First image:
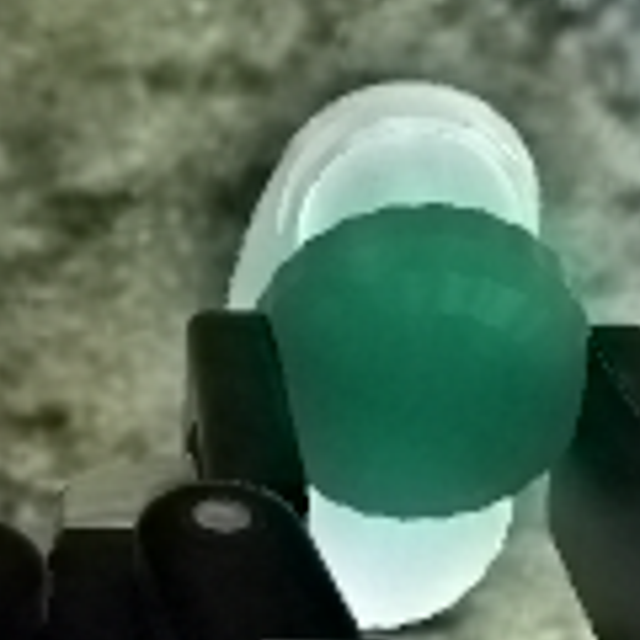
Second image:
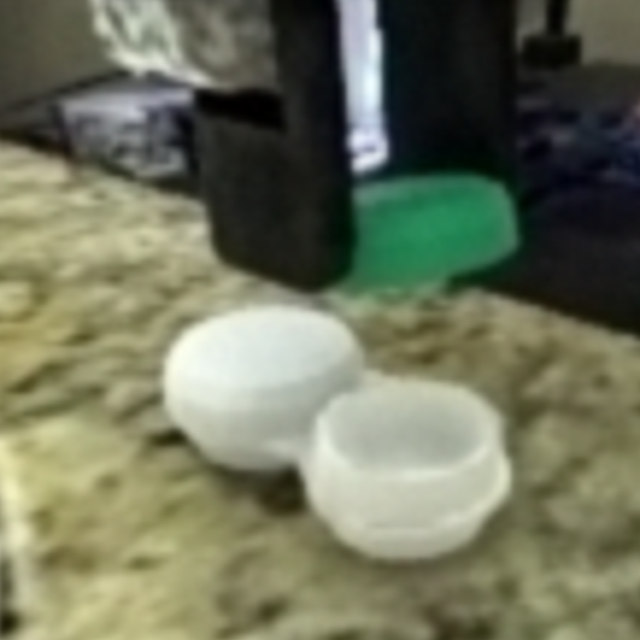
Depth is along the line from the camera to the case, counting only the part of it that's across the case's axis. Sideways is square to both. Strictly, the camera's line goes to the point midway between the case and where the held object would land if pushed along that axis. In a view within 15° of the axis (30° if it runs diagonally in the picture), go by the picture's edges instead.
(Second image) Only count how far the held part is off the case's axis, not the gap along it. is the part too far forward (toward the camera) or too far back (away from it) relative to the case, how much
too far back, 3.0 mm
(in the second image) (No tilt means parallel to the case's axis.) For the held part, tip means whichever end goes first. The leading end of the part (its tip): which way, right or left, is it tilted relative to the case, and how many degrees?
Right, 10°
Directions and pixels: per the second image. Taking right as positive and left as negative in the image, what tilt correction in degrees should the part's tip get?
-10°
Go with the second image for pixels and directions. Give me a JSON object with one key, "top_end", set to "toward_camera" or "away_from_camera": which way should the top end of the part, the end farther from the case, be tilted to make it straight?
{"top_end": "toward_camera"}
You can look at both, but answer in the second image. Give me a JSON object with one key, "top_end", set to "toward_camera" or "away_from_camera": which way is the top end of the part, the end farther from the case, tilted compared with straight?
{"top_end": "away_from_camera"}
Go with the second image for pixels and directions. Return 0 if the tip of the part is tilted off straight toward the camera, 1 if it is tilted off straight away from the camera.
0
